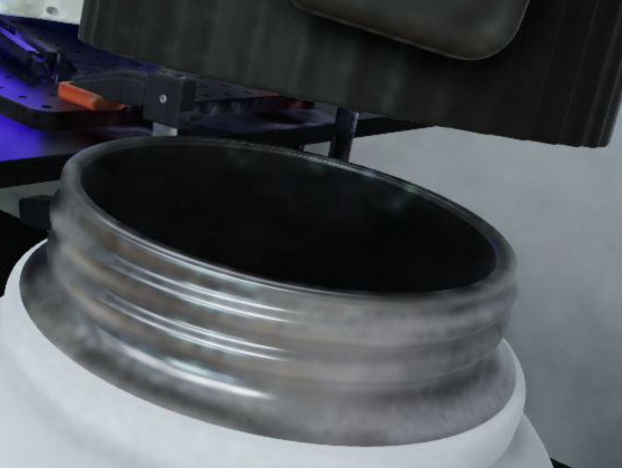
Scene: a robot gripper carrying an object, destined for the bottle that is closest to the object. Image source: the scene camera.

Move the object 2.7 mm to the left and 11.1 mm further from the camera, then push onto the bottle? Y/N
No. That move goes the wrong way. Tilt the object's top 6° nearer to the camera, pivoting on its lower end. Shift the object 2.7 mm to the left and 11.1 mm nearer to the camera. Then slide it straight on.

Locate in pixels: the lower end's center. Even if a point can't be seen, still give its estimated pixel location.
(335, 88)

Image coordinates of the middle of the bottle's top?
(290, 199)

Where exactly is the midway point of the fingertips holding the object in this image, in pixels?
(337, 79)

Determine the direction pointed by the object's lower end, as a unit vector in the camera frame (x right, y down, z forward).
[-0.18, 0.95, 0.25]

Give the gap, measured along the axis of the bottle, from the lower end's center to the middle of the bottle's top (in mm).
13.0 mm

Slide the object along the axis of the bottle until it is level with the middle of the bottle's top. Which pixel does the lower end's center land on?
(315, 181)
